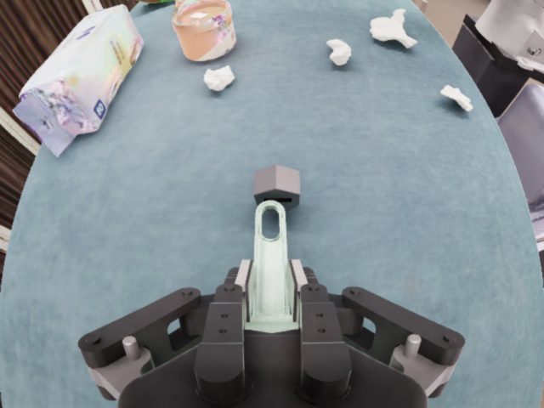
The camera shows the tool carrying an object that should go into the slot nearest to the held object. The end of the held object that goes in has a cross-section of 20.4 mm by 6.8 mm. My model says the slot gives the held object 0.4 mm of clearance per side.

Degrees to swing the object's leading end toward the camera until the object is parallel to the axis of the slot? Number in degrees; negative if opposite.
+6

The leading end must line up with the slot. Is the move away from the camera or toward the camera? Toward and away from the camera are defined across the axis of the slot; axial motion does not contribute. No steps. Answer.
away

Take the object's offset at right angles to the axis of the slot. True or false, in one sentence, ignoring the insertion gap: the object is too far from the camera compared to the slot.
False, it is not too far from the camera.

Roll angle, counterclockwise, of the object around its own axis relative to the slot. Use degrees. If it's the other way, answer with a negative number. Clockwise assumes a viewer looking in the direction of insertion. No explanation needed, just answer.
-4

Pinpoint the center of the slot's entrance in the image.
[277, 200]

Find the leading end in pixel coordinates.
[270, 202]

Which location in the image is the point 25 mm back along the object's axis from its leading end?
[270, 234]

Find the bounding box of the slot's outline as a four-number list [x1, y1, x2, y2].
[262, 197, 291, 202]

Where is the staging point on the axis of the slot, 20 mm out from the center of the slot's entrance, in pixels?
[277, 226]

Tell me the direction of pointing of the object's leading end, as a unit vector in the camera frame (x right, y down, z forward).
[-0.01, -0.88, 0.48]

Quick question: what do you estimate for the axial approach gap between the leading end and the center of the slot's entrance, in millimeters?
4 mm

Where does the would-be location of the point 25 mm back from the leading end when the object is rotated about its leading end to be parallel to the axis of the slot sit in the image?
[269, 235]

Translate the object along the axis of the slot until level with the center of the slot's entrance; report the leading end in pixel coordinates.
[270, 197]
